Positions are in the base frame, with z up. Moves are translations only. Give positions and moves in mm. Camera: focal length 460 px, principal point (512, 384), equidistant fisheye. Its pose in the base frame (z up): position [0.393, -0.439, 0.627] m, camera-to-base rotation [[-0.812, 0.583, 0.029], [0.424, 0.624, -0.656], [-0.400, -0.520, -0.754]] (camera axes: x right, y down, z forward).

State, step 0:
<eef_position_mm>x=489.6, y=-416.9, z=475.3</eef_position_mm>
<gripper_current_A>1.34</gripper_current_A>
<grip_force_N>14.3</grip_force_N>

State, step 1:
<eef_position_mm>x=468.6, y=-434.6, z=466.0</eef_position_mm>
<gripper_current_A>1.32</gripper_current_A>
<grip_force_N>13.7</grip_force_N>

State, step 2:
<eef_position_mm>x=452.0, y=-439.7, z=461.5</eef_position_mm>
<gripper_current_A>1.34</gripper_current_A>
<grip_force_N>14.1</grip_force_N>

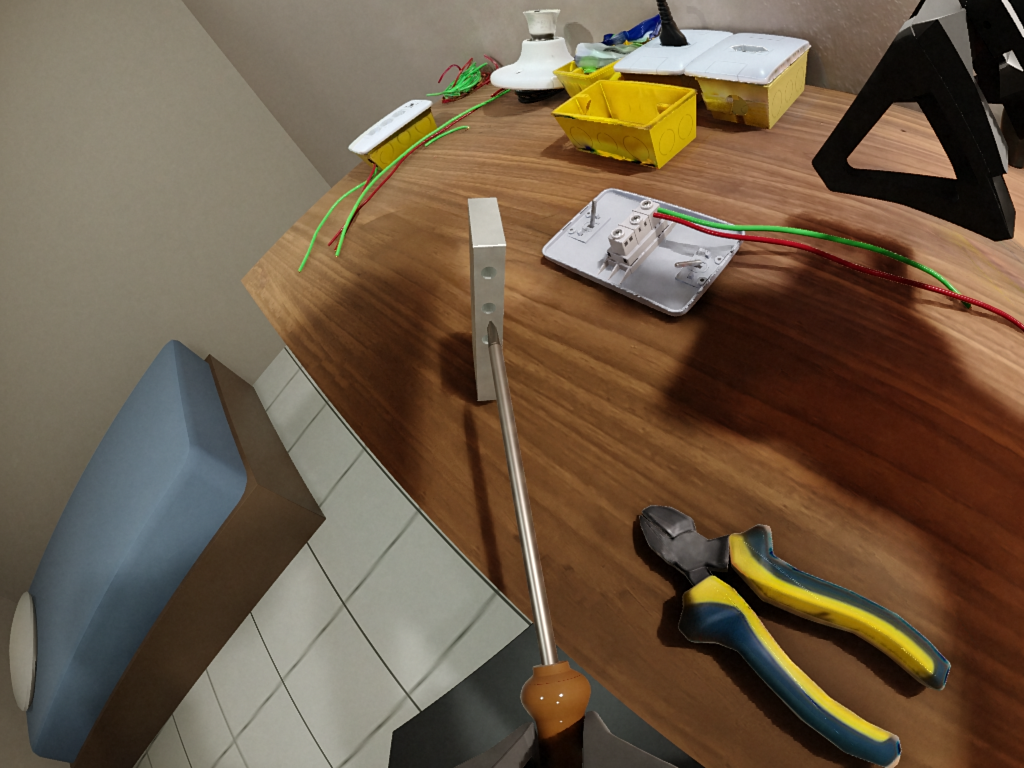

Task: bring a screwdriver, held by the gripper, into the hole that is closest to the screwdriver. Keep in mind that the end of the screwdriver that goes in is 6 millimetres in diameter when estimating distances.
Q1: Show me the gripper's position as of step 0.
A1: x=489.6, y=-416.9, z=475.3
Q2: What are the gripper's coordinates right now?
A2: x=452.0, y=-439.7, z=461.5
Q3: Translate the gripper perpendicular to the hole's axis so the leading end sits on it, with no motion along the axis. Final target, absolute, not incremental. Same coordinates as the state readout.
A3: x=452.0, y=-439.7, z=461.4
